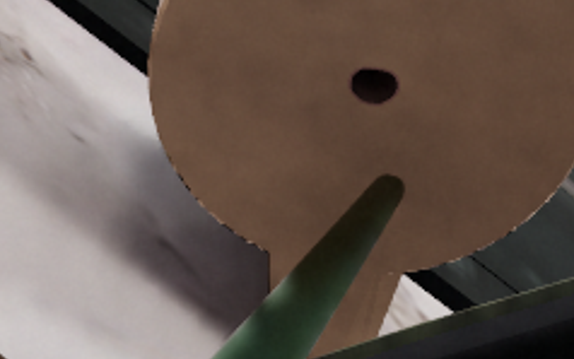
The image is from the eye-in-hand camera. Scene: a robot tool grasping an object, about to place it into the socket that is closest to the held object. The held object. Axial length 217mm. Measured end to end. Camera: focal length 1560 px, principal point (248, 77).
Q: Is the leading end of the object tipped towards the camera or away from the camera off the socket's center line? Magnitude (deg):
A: away, 11.3°
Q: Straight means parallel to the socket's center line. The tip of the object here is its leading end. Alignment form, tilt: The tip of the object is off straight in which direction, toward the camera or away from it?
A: The tip is off straight by 11.3° away from the camera.
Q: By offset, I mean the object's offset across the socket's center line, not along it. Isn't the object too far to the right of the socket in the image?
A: Yes
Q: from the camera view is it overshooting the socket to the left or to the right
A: to the right
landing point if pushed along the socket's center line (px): (385, 109)
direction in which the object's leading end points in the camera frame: [0.31, -0.27, 0.91]
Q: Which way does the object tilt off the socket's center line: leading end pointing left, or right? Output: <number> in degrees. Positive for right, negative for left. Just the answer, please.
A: 14.8
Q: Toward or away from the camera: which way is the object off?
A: Away from the camera
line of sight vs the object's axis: 23.4°
